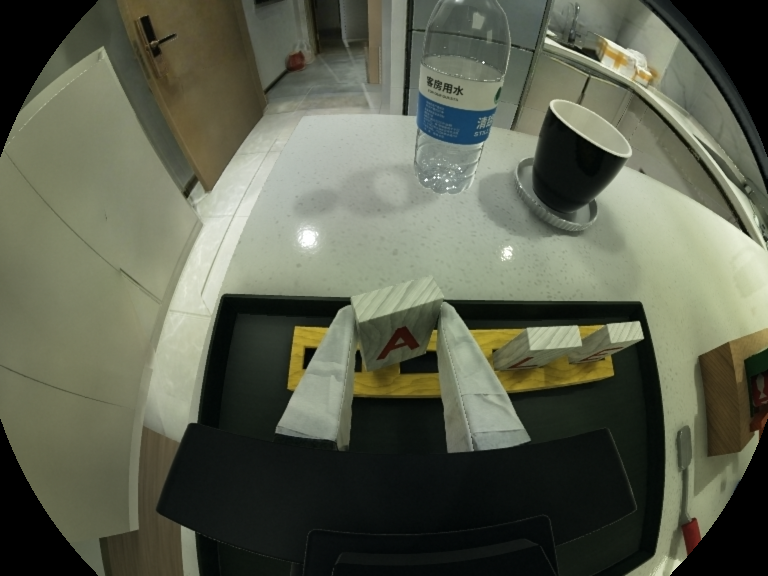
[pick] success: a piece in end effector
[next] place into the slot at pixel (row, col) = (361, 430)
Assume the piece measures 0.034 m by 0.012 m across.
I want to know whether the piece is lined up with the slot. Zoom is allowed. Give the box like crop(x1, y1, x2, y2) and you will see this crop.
crop(260, 220, 500, 460)
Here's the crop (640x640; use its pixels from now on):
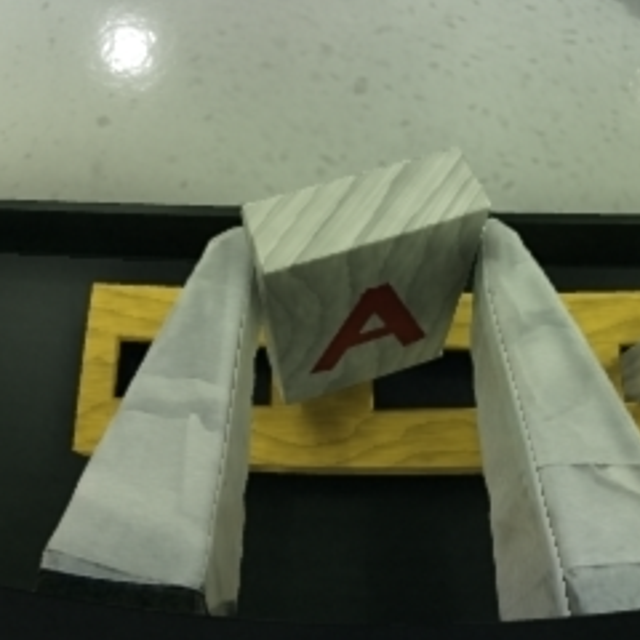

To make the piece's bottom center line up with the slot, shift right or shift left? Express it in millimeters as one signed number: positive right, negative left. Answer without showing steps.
22.2

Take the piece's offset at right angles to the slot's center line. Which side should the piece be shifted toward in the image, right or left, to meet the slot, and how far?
Right, 22.2 mm

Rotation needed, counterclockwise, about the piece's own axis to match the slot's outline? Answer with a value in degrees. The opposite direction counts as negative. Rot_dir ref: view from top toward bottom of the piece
-20

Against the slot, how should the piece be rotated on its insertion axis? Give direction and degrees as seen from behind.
Clockwise 20°

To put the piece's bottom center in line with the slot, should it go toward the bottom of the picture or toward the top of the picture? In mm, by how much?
2.2 mm down

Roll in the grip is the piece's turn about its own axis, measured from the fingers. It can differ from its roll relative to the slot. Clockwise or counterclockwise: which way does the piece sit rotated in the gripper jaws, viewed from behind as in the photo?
Counterclockwise

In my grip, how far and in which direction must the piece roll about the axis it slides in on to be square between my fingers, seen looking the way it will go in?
20° clockwise

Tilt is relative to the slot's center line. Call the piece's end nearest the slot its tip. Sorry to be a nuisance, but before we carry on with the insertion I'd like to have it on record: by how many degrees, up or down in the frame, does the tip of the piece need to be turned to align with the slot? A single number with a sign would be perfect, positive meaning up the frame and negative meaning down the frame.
+8°

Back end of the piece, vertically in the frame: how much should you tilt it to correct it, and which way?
8°, down
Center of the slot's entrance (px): [454, 378]
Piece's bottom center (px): [355, 356]
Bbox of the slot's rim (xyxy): [372, 346, 534, 409]
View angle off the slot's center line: 15°
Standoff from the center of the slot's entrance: 12.4 mm
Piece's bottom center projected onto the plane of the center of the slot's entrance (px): [353, 370]
